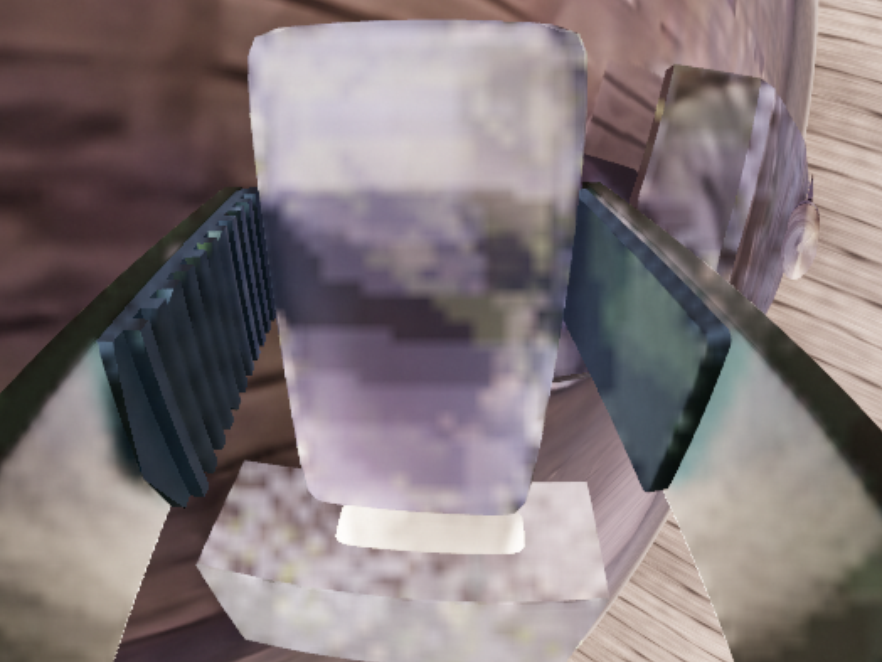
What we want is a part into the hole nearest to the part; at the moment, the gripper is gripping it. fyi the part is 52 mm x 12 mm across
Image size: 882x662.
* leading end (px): [416, 495]
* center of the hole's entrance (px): [430, 529]
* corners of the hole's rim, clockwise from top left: [344, 500], [522, 510], [525, 554], [333, 543]
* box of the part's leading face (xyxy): [311, 467, 519, 518]
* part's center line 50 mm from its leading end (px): [416, 315]
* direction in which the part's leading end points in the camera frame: [0.01, 0.91, 0.41]
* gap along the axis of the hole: 34.3 mm
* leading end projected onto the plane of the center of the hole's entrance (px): [416, 565]
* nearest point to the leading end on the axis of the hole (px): [433, 455]
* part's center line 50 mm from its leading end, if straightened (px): [415, 317]
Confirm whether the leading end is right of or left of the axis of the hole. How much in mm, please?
left, 4.1 mm
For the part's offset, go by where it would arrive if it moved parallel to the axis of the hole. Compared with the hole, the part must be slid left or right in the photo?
Right
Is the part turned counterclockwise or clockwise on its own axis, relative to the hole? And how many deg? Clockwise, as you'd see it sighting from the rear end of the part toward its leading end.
clockwise, 1 deg
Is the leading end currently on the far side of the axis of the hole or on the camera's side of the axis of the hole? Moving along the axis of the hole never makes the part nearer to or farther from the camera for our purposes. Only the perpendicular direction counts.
camera's side
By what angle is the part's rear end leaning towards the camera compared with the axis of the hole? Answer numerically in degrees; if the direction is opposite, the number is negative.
-1
